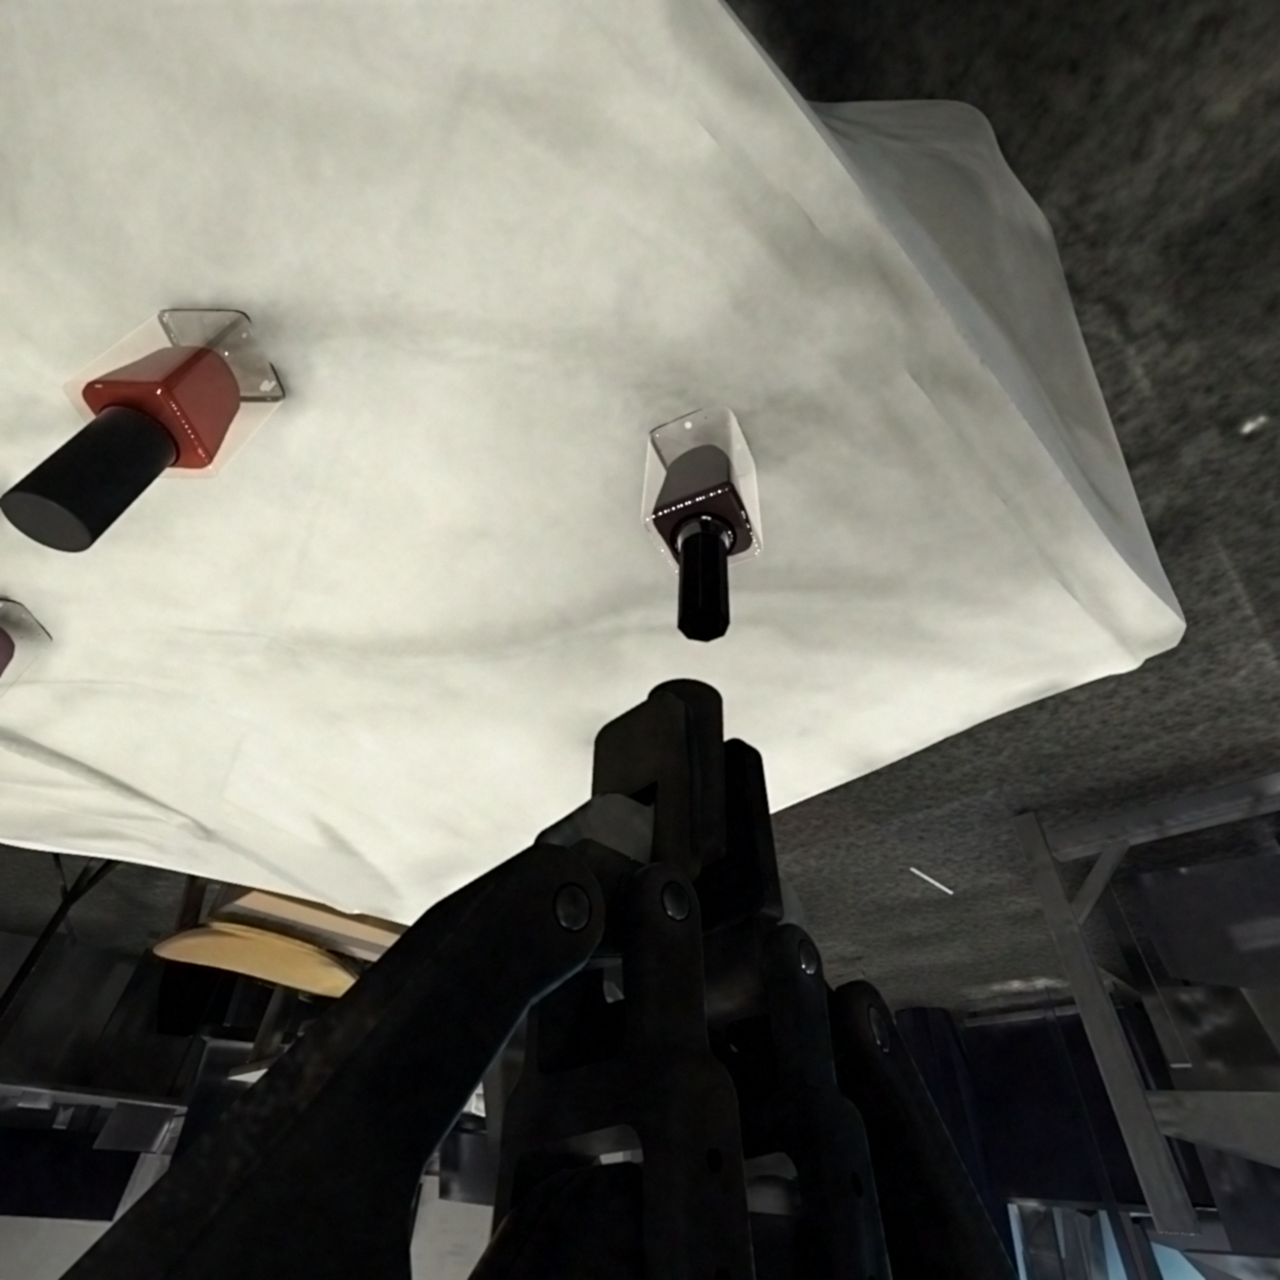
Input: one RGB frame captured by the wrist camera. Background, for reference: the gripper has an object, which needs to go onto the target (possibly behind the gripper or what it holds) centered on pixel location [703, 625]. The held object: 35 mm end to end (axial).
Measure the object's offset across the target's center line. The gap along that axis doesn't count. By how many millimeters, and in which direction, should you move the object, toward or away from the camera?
2 mm toward the camera

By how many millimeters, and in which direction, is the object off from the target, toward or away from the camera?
2 mm away from the camera

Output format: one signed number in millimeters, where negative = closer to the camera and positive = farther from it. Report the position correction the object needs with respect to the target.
-2

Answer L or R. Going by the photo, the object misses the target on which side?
L
